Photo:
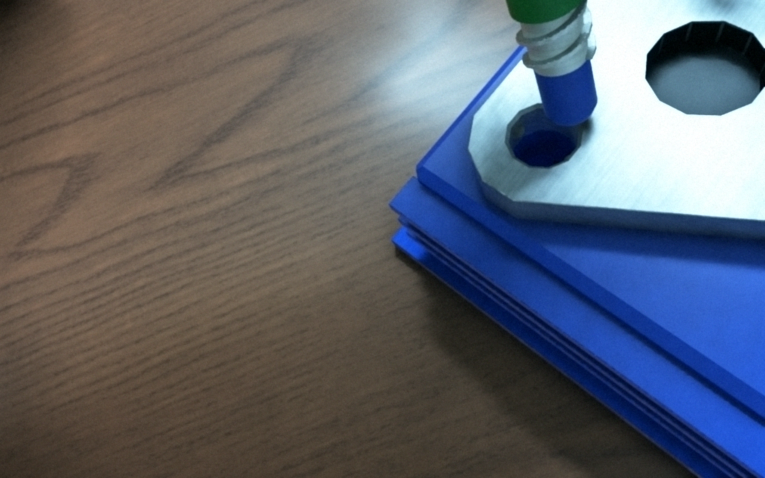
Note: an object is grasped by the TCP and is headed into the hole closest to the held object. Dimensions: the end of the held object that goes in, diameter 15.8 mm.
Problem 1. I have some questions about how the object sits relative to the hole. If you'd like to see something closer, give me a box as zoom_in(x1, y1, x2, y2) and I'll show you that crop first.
zoom_in(430, 0, 710, 280)
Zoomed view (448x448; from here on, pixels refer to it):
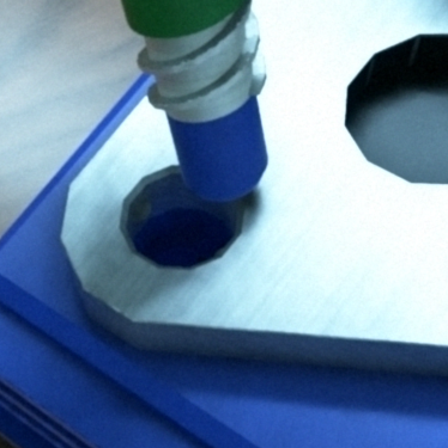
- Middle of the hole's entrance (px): (181, 216)
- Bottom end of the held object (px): (227, 178)
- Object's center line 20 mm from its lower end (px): (208, 94)
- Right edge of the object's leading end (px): (266, 171)
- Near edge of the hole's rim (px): (180, 267)
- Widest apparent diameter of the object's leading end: 79 px
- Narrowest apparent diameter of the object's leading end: 48 px
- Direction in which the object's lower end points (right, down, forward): [0.39, 0.60, 0.70]
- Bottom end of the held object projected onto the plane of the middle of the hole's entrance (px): (227, 190)
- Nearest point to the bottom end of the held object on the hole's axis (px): (180, 205)
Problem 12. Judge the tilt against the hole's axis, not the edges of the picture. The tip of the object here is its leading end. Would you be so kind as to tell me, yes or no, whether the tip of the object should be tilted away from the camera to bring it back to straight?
Yes
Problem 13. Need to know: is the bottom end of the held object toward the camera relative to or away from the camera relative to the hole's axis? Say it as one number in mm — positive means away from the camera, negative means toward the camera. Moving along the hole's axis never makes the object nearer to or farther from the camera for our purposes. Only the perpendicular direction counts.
5
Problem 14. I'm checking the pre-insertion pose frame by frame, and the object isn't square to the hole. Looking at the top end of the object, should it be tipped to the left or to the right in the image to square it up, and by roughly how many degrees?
To the right, about 11°
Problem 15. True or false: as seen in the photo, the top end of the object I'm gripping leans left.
True
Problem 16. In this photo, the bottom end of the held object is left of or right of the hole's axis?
Right
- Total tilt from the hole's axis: 20 deg
